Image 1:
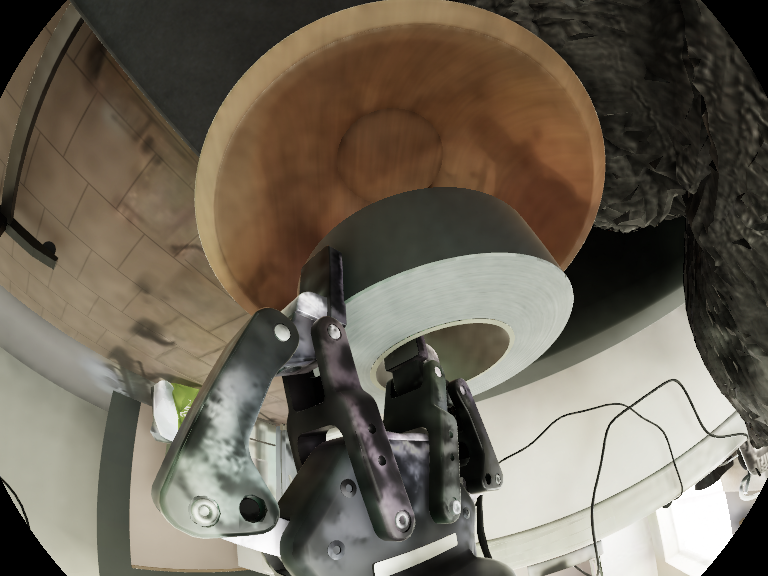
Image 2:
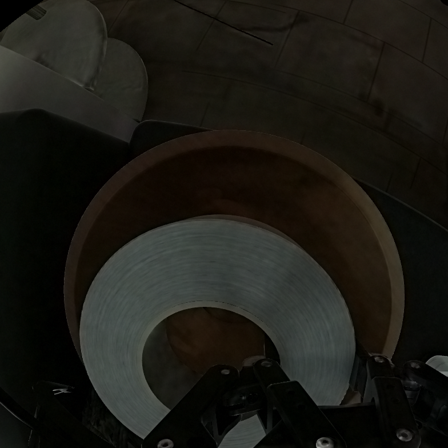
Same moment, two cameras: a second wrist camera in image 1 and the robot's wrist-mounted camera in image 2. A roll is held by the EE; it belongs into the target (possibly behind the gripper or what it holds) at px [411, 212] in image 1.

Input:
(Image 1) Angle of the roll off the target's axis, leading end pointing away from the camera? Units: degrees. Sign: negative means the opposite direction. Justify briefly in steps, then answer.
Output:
Leading end at (423, 297)
30 mm back along its center line: (436, 336)
If it were straight, that would be at (435, 337)
The difference has a component of 0.4 px nearer to the camera
At about 0.83 px/mm, that's 0.4 / 0.83 = 0.5 mm
Its tail end leans asin(0.5 / 30) = 1° that way, so its leading end points further from the camera
=> 1

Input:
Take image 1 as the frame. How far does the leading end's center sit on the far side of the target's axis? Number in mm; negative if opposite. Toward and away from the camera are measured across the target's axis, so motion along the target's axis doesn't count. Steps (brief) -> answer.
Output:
Image 1: leading end at (423, 297), target at (411, 212)
Image 2: leading end at (219, 332), target at (230, 309)
Let g be the gap along the axis, d the offset away from image 1's camera, and s the offset to the right in image 1
s ≈ -10.9 mm
In image 1 it looks 52.6 mm out along the axis: 0.6 g + 0.8 d + 0.03 s = 52.6
In image 2 it looks -3.5 mm across the axis (right is positive): -0.98 d - 0.19 s = -3.5
Solving: g = 80.6 mm, d = 5.7 mm
=> 5.7

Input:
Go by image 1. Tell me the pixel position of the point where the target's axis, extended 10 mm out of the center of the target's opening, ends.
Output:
(414, 219)

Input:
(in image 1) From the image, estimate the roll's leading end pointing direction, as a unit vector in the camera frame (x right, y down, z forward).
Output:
[-0.16, -0.73, 0.66]

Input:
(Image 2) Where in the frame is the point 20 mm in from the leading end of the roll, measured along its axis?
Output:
(216, 347)

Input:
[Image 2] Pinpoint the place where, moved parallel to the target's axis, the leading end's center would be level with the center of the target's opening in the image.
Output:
(229, 297)

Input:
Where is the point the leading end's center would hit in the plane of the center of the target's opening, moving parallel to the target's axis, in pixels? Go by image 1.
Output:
(400, 221)

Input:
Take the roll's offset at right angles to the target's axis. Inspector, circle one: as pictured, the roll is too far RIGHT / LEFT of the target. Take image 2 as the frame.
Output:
Left
